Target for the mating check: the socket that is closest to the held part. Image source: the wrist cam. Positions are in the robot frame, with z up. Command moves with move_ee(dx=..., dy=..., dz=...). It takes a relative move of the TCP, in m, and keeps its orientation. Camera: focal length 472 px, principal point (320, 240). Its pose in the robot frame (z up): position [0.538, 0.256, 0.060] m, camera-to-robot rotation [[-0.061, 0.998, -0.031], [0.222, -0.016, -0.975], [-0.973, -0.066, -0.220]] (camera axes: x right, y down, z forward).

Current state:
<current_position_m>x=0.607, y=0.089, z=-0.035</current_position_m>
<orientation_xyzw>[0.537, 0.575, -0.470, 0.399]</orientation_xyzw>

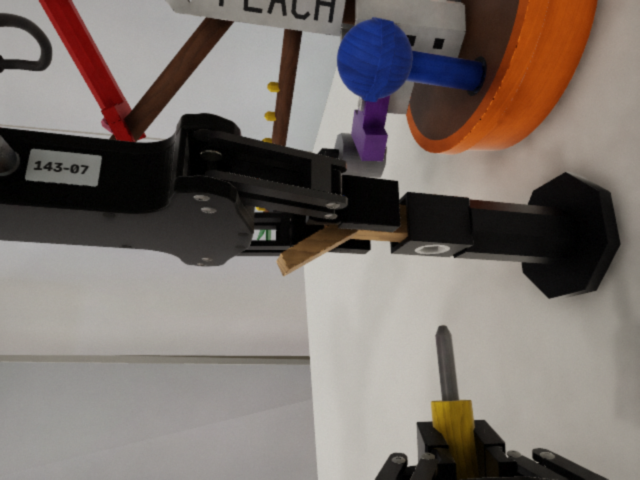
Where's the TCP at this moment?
x=0.607, y=0.089, z=-0.035
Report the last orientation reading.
[0.537, 0.575, -0.470, 0.399]
